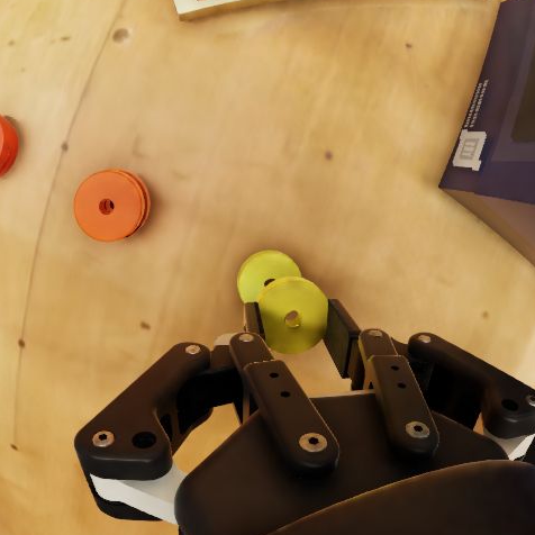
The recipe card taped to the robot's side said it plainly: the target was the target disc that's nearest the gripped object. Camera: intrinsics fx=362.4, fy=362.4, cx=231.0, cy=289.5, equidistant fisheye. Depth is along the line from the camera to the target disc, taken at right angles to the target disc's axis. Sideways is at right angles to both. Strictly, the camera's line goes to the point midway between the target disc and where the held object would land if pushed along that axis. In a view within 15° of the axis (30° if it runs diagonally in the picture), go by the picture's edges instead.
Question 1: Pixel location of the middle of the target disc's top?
x=271, y=285
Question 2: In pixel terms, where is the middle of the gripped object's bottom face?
x=290, y=312
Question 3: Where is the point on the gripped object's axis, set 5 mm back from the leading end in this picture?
x=291, y=316
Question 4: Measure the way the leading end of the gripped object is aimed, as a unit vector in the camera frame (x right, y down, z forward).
[-0.01, -0.24, 0.97]
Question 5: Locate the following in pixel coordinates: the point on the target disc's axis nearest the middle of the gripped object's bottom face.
x=280, y=302
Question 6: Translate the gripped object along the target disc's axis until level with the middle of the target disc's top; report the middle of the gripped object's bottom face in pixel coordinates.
x=279, y=295
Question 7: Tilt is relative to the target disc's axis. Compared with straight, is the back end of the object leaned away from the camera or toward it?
Toward the camera
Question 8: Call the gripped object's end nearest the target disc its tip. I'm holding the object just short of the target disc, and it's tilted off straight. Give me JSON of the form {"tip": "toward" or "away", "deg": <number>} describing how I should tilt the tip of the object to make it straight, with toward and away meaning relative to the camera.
{"tip": "toward", "deg": 5}
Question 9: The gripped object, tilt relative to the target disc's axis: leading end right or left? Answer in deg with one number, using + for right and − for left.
0
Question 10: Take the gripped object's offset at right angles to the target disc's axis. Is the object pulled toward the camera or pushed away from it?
pushed
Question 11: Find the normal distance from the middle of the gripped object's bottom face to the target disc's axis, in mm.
7.7 mm
